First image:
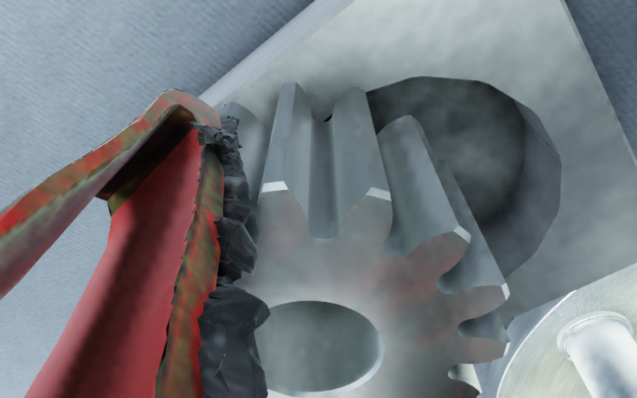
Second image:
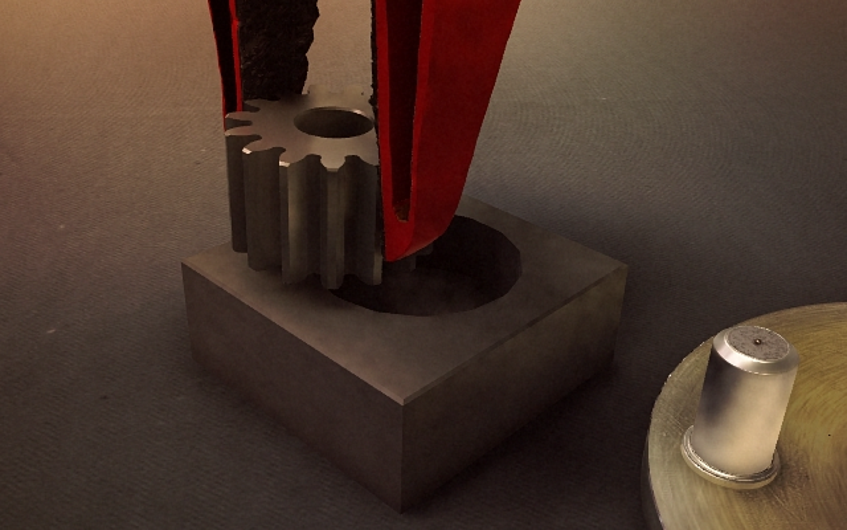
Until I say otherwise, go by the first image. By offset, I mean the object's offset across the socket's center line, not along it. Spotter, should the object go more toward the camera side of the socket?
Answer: No

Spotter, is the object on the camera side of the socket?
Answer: Yes

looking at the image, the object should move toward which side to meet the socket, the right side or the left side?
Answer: the right side

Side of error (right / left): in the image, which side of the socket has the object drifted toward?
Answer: Left

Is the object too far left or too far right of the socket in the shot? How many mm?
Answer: Left, 17 mm
